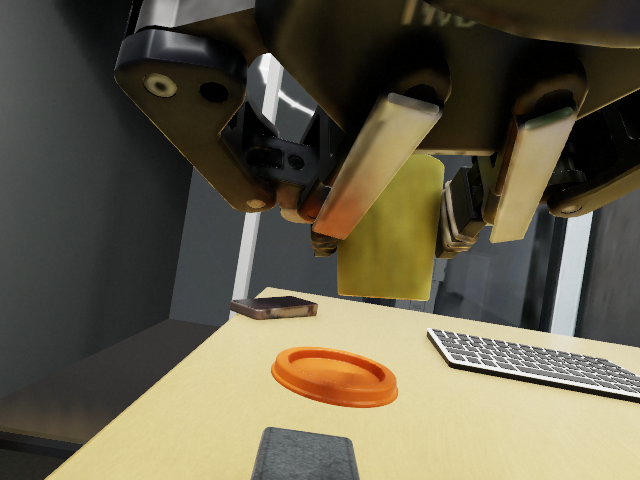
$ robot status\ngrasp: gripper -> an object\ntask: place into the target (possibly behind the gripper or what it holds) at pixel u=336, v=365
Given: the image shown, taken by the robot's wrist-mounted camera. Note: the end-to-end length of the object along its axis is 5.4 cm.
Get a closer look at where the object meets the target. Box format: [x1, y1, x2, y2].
[210, 90, 590, 470]
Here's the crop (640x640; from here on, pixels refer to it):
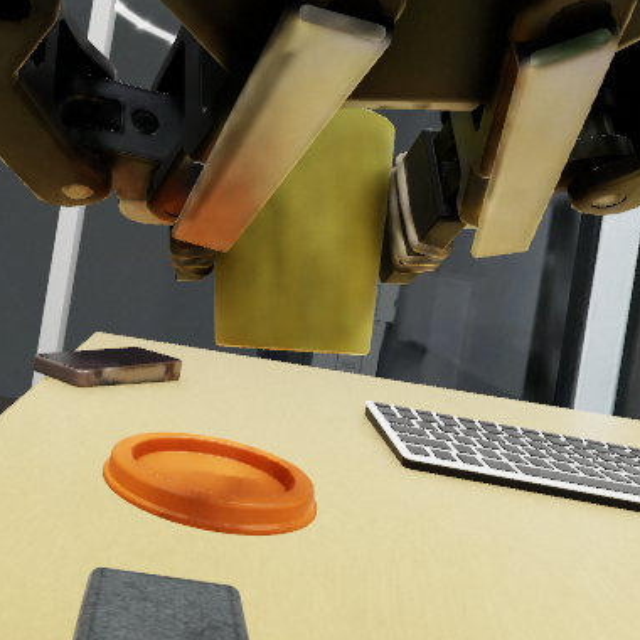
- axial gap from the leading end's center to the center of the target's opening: 30 mm
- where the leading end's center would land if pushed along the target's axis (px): (270, 476)
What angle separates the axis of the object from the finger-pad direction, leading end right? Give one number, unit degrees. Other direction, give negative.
-3
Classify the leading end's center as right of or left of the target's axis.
right
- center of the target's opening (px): (213, 463)
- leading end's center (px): (290, 350)
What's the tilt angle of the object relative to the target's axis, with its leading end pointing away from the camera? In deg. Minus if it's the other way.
-8
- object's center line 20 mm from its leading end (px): (294, 267)
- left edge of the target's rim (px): (133, 447)
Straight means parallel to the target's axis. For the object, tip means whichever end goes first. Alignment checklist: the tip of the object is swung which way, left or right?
right
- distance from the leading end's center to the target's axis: 14 mm
